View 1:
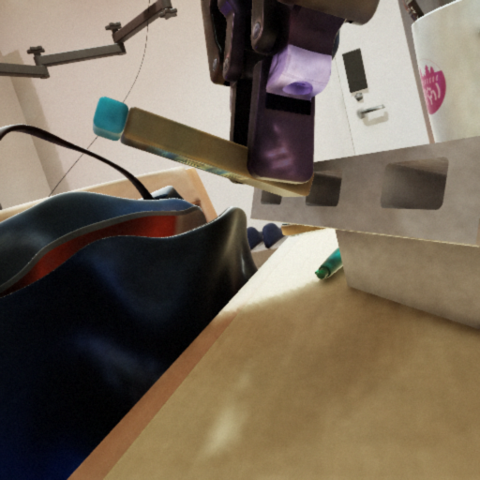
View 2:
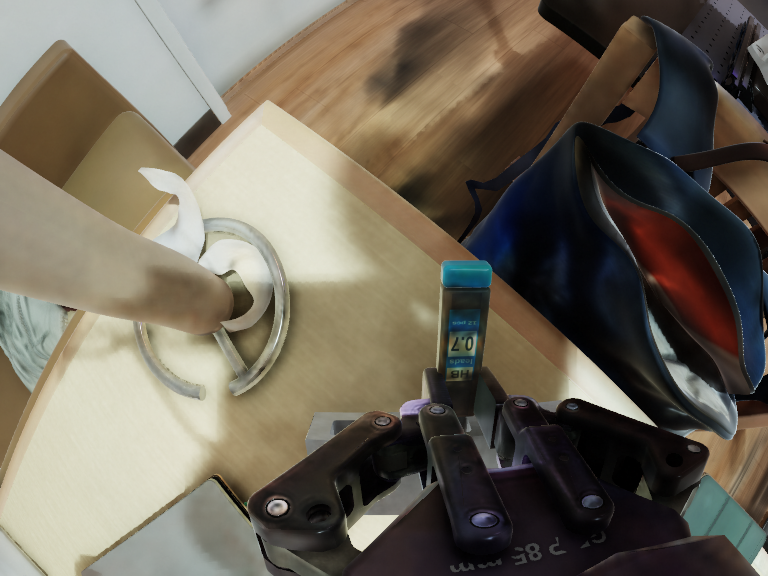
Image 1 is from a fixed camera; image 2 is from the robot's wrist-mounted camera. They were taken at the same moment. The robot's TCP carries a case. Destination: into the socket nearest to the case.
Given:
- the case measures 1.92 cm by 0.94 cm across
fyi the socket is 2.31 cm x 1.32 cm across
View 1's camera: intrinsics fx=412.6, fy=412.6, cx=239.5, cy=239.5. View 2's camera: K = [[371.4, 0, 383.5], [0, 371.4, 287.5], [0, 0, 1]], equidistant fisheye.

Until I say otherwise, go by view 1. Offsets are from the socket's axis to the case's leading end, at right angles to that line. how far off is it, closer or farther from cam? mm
farther, 3 mm
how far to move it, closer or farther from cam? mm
closer, 3 mm
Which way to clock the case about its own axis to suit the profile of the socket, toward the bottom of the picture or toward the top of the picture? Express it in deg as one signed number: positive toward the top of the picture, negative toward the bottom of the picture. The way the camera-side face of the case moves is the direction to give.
-1
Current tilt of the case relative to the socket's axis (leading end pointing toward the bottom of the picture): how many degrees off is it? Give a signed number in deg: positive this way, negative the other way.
9
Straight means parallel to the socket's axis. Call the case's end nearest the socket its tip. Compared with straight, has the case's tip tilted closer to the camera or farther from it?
Closer to the camera.
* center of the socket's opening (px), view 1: (322, 188)
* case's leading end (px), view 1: (300, 185)
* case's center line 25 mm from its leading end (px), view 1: (239, 164)
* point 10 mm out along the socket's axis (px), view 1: (298, 184)
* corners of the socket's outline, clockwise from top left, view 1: (309, 172), (343, 168), (338, 206), (304, 205)
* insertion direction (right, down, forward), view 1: [0.93, 0.10, 0.36]
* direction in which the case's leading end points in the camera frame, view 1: [0.91, 0.25, 0.35]
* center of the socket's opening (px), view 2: (446, 425)
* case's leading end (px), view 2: (453, 412)
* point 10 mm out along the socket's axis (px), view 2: (447, 408)
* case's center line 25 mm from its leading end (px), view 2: (458, 369)
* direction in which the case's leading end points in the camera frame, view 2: [0.02, 0.93, 0.38]
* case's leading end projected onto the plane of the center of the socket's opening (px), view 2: (453, 425)
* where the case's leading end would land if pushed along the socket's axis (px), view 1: (317, 188)
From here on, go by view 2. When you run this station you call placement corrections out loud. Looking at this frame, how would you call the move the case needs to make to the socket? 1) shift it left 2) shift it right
1
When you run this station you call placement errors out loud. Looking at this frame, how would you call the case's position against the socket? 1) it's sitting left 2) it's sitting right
2
